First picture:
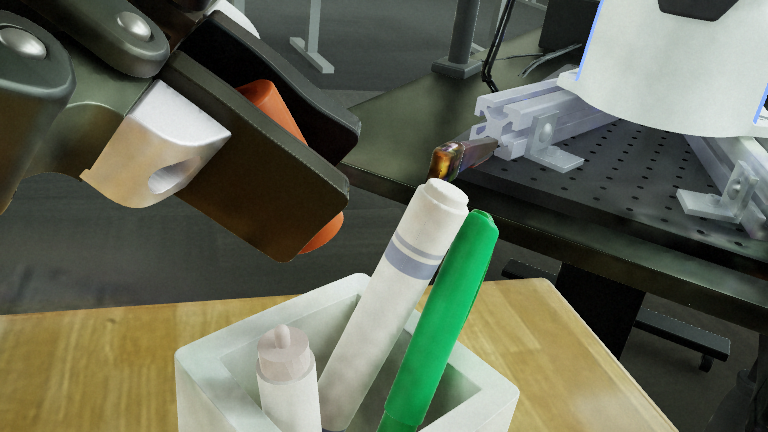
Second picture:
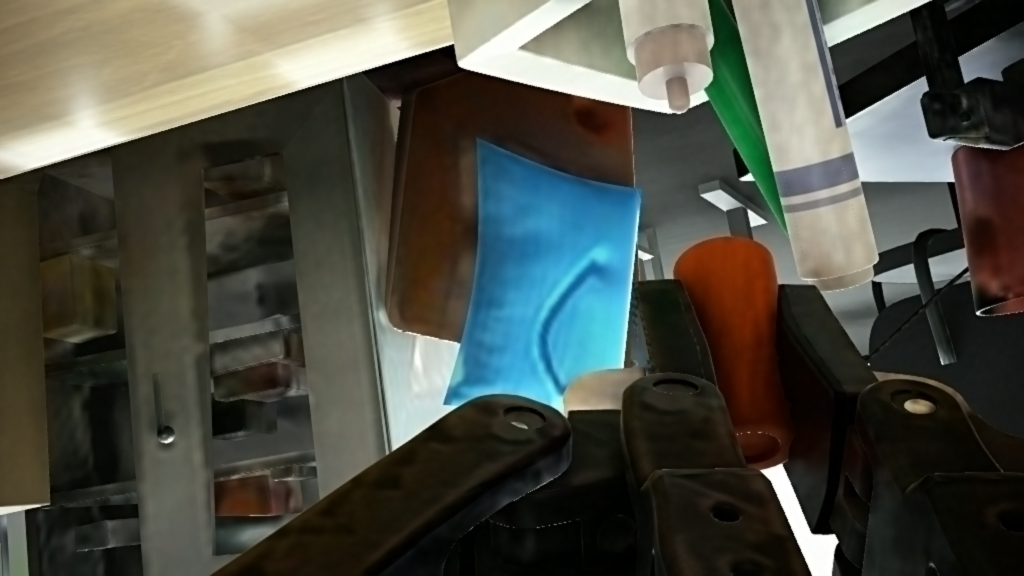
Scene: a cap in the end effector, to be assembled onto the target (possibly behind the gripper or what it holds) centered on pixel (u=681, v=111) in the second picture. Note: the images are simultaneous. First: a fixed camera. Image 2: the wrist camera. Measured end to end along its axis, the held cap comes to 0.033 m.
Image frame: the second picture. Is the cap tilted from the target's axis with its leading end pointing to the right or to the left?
Right

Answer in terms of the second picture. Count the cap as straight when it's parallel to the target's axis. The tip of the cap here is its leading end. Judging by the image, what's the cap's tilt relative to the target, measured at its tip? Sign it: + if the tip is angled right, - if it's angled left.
2°

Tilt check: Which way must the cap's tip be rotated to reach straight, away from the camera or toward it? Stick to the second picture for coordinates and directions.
The tip must be rotated 28° toward the camera.

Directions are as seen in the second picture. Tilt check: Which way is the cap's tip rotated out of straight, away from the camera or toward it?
The tip is rotated 28° away from the camera.

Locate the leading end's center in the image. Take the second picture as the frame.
(723, 268)

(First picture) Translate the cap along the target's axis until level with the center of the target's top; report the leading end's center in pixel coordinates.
(303, 321)

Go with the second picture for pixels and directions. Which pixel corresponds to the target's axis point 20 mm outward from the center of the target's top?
(704, 231)

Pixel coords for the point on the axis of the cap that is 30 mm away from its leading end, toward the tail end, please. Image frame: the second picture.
(746, 430)

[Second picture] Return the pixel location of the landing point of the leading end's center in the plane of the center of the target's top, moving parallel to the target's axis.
(693, 119)

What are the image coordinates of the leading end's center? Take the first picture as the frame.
(310, 229)

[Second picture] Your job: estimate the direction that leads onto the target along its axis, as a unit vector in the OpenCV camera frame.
[-0.15, -0.97, 0.20]

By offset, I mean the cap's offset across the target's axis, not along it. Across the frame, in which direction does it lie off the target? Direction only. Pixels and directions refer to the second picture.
right

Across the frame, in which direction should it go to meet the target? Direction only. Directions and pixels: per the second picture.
left

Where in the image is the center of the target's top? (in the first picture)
(282, 326)

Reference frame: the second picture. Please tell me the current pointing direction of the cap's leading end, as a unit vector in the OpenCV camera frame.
[0.01, -0.78, 0.62]

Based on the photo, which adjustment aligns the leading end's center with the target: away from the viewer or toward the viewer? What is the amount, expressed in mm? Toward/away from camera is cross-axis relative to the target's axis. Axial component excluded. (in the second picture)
Toward, 4.9 mm
